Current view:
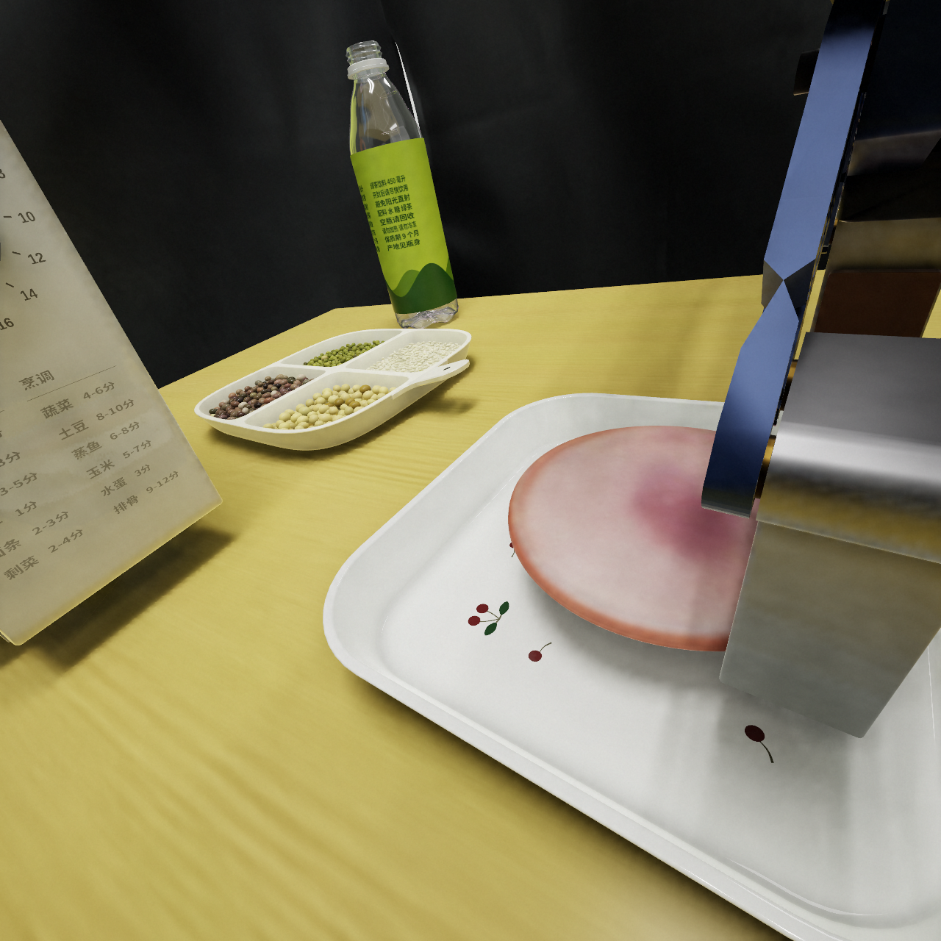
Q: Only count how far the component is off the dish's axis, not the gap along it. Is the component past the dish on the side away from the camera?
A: No
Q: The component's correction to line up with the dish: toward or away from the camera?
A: Away
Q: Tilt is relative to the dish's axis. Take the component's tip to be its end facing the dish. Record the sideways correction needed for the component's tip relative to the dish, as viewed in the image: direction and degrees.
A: Right, 4°
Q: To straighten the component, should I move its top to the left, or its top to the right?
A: Top to the left
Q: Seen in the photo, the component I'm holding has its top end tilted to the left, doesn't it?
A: No
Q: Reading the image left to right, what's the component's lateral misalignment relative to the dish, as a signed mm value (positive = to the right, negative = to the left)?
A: +6 mm
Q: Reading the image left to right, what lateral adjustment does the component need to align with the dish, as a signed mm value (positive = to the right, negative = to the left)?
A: -6 mm
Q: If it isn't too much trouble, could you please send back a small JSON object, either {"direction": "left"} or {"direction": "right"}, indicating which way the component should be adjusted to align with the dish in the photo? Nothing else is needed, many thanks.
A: {"direction": "left"}
